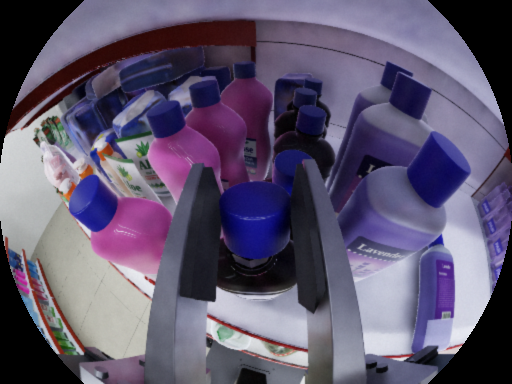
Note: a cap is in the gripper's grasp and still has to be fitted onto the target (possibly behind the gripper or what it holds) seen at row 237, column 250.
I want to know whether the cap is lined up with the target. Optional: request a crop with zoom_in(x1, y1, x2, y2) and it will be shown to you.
zoom_in(200, 190, 330, 320)
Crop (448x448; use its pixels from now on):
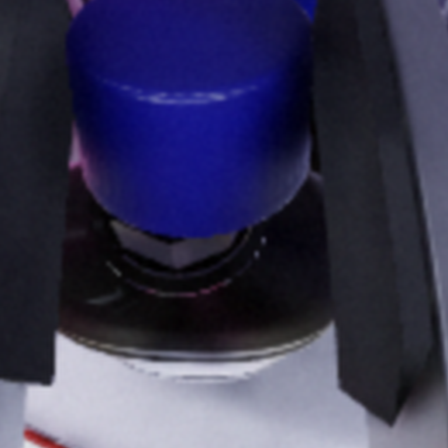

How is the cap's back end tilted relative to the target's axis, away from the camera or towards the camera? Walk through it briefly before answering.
If it were straight, the cap would be seen about 24° from end-on
It's seen about 47° from end-on
Its back end leans 47 - 24 = 23° away from the camera, so its lower end points towards the camera
Answer: Away

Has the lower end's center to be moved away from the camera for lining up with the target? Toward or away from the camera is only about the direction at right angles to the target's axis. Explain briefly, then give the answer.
Lower end at (195, 150), target at (172, 164)
Gap along the axis ≈ 8.9 mm
Pushed straight on, it lands at (196, 176)
Its miss has a component of 15.1 px towards the camera
Scale that way ≈ 6.6 px/mm
Offset = 15.1 / 6.6 = 2.3 mm
Answer: Yes
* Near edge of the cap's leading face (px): (207, 238)
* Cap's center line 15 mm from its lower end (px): (190, 51)
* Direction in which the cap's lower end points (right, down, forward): [0.04, 0.87, 0.49]
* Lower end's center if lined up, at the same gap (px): (168, 136)
